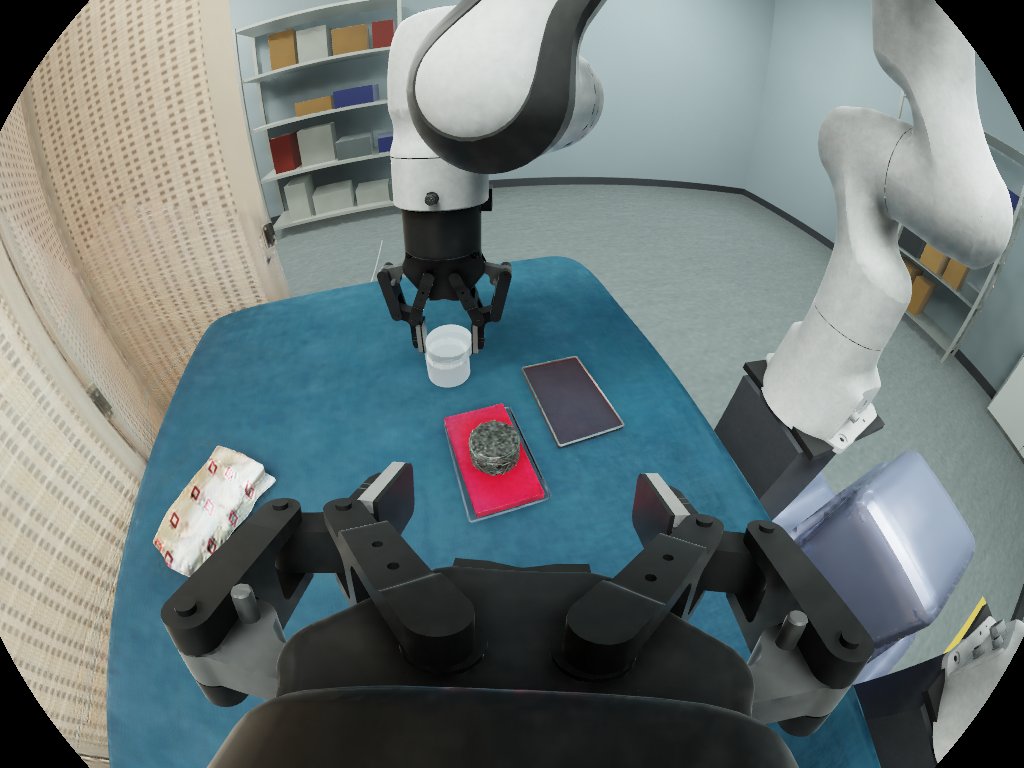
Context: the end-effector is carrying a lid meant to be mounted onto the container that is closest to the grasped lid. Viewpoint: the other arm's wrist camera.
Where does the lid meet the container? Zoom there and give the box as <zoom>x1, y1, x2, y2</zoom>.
<zoom>400, 300, 500, 400</zoom>
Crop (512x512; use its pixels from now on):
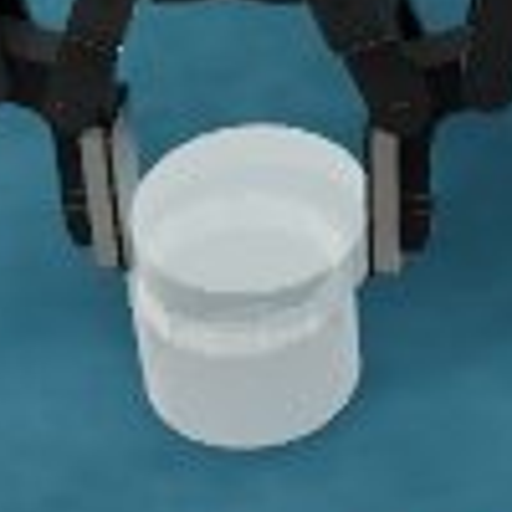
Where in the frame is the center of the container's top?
(238, 260)
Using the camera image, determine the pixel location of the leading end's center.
(255, 244)
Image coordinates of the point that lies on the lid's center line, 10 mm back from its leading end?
(251, 212)
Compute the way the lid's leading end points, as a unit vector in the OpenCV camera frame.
[-0.03, 0.64, 0.77]
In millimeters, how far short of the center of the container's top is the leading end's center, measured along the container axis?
4.8 mm
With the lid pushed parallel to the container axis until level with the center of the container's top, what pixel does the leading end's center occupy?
(257, 260)
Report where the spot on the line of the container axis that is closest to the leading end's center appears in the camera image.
(236, 243)
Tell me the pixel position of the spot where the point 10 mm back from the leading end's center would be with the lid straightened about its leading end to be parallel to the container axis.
(251, 209)
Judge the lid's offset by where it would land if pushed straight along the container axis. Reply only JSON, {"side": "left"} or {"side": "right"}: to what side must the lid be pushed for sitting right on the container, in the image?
{"side": "left"}
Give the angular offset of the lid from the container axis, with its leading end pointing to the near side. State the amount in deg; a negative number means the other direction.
-6
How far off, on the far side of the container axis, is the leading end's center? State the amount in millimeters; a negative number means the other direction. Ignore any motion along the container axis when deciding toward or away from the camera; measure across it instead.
-1.1
